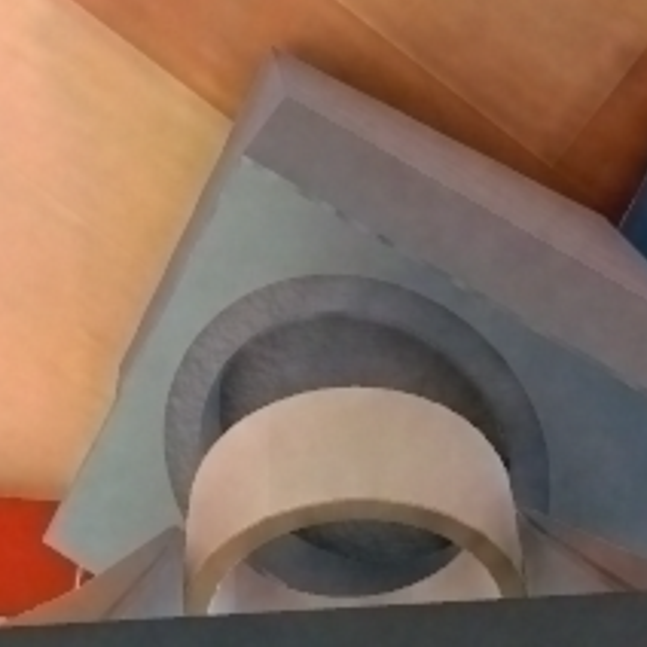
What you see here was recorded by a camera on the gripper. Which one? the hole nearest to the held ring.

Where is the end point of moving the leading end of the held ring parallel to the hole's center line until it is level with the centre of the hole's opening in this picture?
(363, 459)

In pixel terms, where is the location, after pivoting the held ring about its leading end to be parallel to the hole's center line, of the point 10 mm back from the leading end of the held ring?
(334, 561)

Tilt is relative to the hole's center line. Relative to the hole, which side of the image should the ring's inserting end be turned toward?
Right

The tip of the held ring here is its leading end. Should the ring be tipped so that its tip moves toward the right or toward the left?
Its tip should move toward the right.

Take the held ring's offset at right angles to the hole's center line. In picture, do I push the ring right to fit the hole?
No

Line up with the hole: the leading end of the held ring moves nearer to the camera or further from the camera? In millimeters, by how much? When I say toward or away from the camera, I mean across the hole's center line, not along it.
further, 1 mm

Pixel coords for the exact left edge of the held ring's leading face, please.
(191, 486)

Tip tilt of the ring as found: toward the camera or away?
As found, the tip is tilted 13° toward the camera.

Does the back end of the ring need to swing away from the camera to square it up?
No

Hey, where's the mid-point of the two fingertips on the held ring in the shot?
(339, 549)

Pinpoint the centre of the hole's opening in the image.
(350, 462)

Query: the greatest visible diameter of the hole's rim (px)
324 px

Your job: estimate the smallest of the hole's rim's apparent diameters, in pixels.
280 px

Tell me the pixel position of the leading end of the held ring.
(350, 505)
